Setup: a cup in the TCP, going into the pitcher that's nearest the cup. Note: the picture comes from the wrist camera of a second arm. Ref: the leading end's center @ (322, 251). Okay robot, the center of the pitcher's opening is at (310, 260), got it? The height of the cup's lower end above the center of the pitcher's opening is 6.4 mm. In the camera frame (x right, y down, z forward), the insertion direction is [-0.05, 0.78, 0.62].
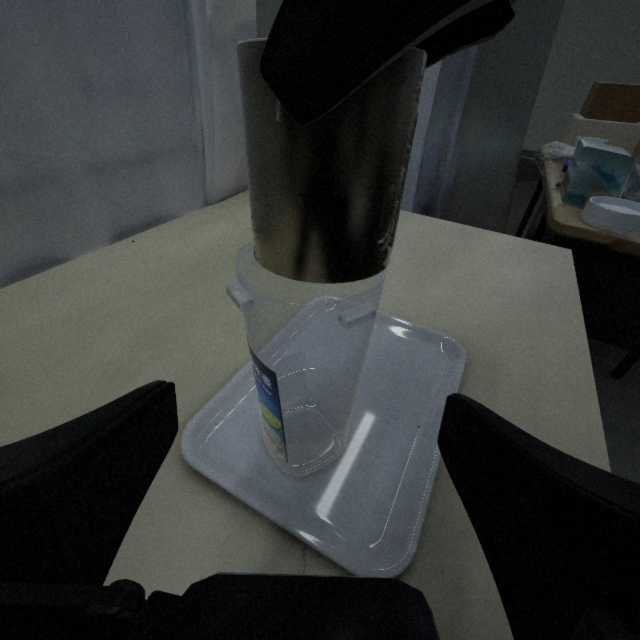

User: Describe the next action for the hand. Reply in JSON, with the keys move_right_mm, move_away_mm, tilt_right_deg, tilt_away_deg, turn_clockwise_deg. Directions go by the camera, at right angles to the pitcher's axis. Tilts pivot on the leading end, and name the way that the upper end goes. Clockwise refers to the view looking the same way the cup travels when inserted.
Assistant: {"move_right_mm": -6.2, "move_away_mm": 2.4, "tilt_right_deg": 1, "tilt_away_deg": -4, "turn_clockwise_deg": 0}
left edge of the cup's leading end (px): (254, 249)
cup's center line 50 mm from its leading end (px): (327, 142)
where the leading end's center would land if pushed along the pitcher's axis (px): (321, 262)
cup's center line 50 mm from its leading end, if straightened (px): (328, 143)
